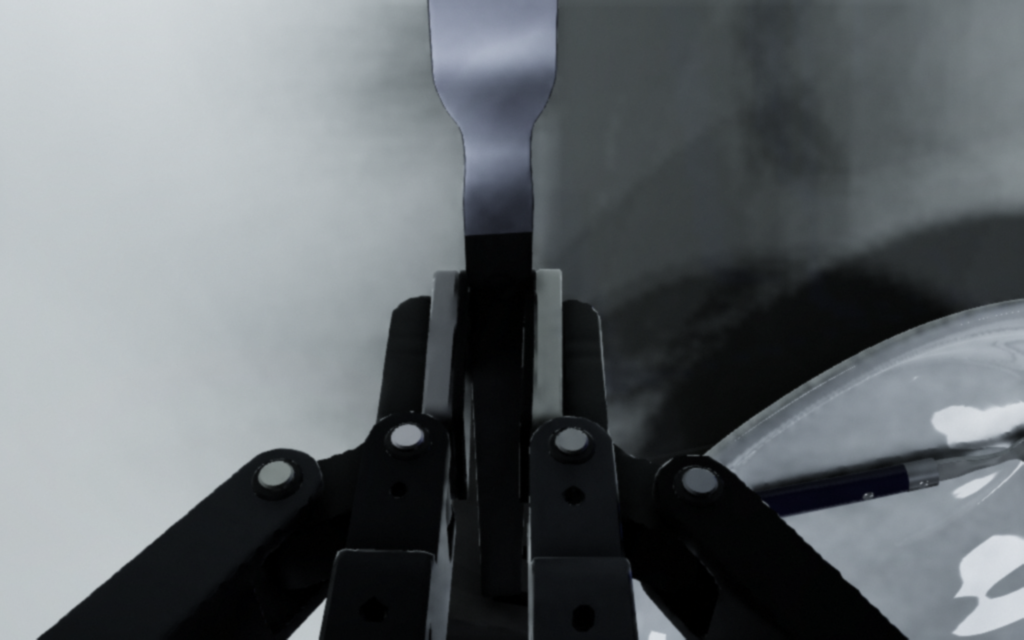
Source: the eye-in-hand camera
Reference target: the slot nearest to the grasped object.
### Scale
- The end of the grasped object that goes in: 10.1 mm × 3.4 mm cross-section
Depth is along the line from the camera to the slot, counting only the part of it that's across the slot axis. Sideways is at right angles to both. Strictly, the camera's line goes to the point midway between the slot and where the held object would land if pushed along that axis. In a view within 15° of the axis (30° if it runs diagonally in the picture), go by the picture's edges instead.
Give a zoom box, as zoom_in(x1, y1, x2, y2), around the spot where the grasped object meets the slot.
zoom_in(410, 480, 570, 640)
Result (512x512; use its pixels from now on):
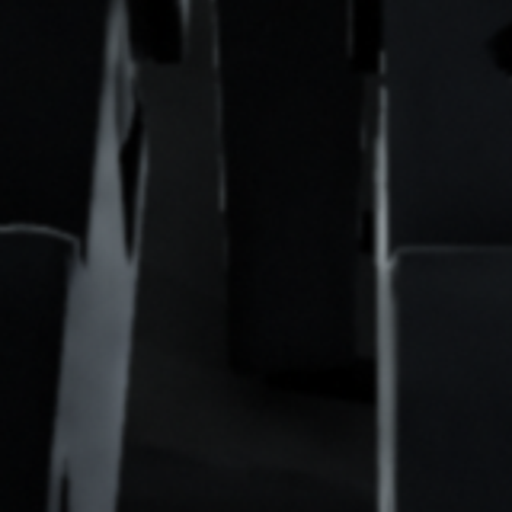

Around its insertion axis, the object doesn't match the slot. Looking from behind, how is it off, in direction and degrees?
Counter-clockwise by 8°
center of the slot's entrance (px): (331, 374)
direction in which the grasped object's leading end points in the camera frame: [0.00, 0.75, 0.67]

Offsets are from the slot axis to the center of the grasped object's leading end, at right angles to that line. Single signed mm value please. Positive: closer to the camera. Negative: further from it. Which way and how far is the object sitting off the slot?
2.0

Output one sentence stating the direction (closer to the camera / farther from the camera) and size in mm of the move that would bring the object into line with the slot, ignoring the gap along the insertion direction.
Move it 2.0 mm farther from the camera.
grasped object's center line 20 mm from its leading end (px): (290, 218)
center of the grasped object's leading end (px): (291, 364)
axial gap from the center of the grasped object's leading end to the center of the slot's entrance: 1.6 mm

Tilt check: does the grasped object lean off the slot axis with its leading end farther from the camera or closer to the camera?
farther

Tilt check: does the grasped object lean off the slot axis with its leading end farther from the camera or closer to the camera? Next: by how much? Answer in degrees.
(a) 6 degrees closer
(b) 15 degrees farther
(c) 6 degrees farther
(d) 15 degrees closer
c

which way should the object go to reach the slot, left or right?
right

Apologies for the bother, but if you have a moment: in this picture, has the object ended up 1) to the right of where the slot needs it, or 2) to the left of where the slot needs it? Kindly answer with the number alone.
2

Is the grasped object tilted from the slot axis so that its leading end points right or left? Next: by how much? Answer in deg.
14 degrees right

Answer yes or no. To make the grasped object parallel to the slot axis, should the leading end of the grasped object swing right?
no
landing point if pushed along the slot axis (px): (286, 375)
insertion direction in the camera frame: [-0.26, 0.73, 0.64]
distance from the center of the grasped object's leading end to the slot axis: 3.7 mm
